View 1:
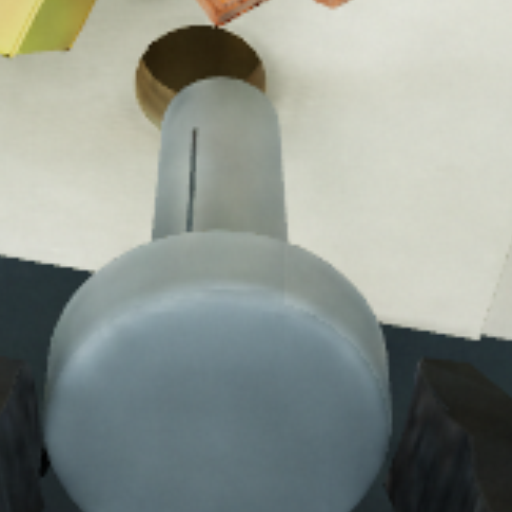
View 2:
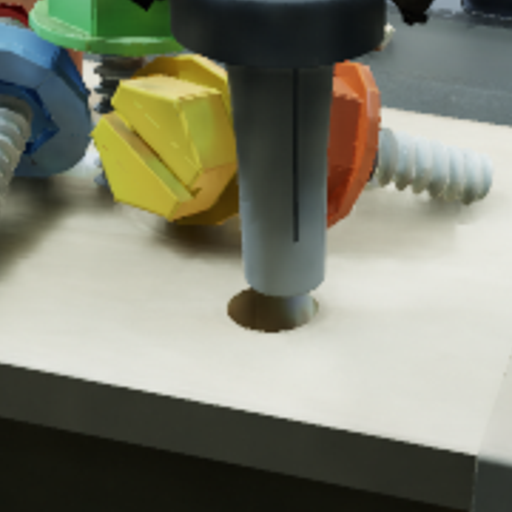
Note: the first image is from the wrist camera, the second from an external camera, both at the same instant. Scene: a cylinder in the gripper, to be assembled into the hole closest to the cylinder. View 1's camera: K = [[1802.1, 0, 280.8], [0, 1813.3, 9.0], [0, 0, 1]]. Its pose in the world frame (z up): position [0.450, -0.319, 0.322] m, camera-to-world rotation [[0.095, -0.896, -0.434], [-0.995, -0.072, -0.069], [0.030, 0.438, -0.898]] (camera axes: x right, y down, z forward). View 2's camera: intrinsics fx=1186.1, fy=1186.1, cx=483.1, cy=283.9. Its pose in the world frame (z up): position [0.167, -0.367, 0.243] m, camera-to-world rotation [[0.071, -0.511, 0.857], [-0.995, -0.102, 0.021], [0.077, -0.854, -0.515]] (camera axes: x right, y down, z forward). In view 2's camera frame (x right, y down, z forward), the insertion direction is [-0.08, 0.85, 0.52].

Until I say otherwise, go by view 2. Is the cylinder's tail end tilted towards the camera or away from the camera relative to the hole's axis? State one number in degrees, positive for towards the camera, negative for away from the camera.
+1
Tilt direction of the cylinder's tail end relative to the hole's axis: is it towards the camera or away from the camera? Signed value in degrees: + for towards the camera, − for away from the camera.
+1
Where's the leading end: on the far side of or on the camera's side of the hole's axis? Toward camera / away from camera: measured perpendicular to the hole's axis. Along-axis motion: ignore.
camera's side
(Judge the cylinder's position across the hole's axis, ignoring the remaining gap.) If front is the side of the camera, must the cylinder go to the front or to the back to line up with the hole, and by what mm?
To the back, 2 mm.
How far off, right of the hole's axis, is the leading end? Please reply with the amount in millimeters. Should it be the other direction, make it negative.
+2
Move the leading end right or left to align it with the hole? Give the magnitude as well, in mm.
left, 2 mm
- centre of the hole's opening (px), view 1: (200, 84)
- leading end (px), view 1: (221, 127)
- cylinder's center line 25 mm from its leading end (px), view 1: (219, 249)
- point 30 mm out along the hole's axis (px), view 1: (197, 218)
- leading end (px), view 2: (285, 276)
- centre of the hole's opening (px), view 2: (272, 307)
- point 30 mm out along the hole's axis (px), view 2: (270, 155)
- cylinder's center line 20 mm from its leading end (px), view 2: (283, 174)
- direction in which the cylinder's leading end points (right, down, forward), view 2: [-0.07, 0.84, 0.54]
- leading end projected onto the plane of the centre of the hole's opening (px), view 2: (285, 312)
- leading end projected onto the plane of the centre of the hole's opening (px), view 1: (221, 96)
